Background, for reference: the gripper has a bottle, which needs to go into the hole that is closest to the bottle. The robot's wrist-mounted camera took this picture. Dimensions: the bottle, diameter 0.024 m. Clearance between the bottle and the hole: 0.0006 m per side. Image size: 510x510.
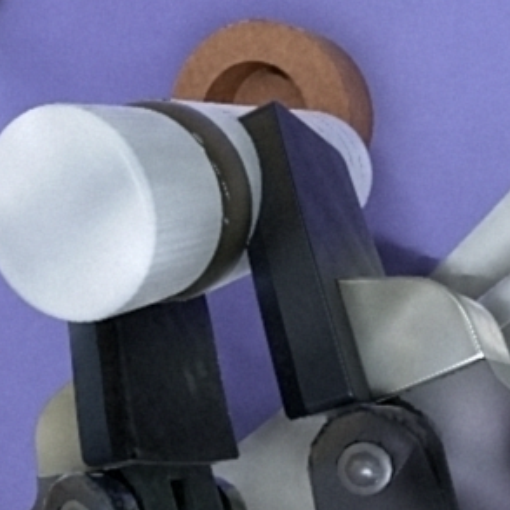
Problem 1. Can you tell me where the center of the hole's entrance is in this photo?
(252, 119)
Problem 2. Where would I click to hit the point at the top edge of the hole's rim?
(246, 60)
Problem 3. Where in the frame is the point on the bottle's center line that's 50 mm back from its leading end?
(188, 196)
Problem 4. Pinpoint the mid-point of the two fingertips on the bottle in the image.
(205, 175)
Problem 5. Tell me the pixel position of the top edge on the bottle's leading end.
(307, 112)
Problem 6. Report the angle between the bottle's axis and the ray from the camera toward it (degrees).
18.4 degrees
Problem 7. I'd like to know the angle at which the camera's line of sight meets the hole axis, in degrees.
27.4 degrees
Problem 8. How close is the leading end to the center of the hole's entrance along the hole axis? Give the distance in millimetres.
7 mm
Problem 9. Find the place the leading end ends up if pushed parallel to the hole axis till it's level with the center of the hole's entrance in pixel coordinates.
(327, 169)
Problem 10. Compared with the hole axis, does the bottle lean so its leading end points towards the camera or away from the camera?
Away
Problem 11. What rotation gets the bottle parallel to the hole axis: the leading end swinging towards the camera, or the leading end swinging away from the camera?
Towards
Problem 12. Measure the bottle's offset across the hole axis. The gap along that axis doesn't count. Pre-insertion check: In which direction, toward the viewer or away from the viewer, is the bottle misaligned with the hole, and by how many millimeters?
Toward the viewer, 16 mm
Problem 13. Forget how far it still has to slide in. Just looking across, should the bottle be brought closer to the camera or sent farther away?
farther away
